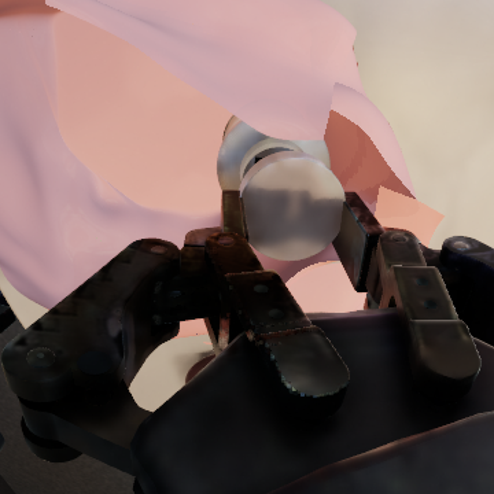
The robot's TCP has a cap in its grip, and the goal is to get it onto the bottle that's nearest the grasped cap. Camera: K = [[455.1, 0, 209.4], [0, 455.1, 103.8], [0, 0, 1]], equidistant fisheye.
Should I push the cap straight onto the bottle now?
Yes. It's lined up and straight, so slide it straight on.
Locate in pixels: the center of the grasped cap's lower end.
(288, 201)
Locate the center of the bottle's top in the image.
(277, 182)
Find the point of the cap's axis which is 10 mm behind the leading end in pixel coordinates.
(292, 209)
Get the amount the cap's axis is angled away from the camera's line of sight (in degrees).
20
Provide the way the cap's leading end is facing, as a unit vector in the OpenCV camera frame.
[0.05, -0.11, 0.99]
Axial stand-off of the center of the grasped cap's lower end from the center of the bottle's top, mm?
23.4 mm
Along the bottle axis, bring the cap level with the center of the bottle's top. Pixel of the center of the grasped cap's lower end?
(282, 184)
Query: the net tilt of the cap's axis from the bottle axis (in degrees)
1
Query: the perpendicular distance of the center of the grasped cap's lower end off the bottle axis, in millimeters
2.3
